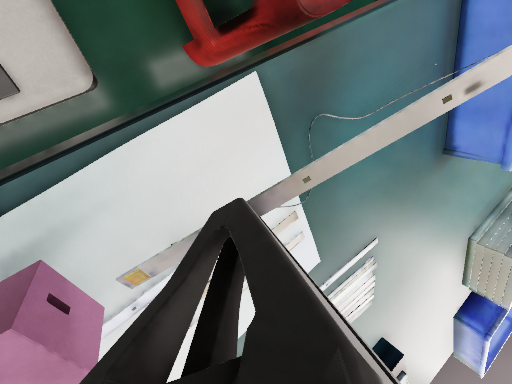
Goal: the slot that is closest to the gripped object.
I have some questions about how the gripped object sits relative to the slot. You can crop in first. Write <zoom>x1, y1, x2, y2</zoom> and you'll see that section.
<zoom>10, 220, 170, 380</zoom>
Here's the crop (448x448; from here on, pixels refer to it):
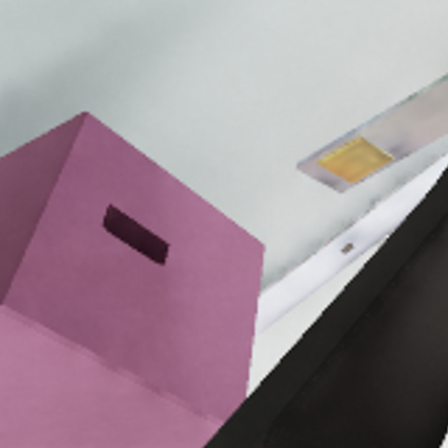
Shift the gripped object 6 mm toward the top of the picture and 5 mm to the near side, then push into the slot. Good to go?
Not yet. Tilt the gripped object's rear end 21 deg to the far side, pivoting on its leading end. Then make that move, and push it straight in.
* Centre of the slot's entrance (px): (136, 236)
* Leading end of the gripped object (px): (319, 178)
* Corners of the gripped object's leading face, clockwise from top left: (297, 161), (343, 186), (341, 193), (295, 168)
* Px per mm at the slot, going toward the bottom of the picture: 6.6
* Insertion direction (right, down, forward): [-0.86, 0.50, -0.12]
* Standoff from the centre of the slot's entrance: 24 mm
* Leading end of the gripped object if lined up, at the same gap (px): (286, 149)
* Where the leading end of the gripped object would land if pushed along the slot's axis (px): (176, 261)
